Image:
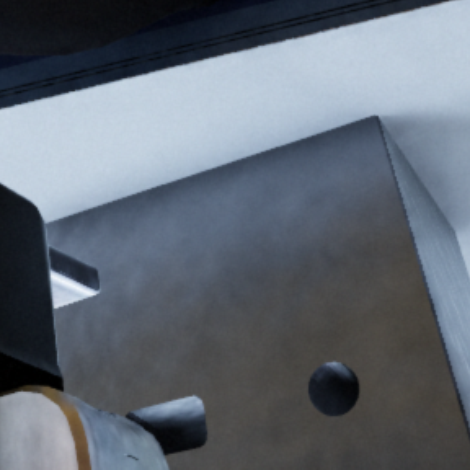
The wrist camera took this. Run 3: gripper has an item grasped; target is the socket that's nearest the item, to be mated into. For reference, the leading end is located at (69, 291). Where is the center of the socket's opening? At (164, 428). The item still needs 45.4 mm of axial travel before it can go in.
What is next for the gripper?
Tilt the item's back end 7° toward the top of the picture and 4° to the far side, pivoting on its leading end. Move the item 8.4 mm toward the bottom of the picture and 4.1 mm to the far side. Then guide it straight in.

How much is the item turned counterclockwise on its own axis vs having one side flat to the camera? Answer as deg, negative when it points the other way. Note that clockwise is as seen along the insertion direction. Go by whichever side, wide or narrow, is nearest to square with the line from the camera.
36

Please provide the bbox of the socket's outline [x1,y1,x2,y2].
[122, 393, 208, 464]

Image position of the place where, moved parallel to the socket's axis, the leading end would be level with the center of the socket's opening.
(210, 394)

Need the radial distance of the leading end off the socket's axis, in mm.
9.4
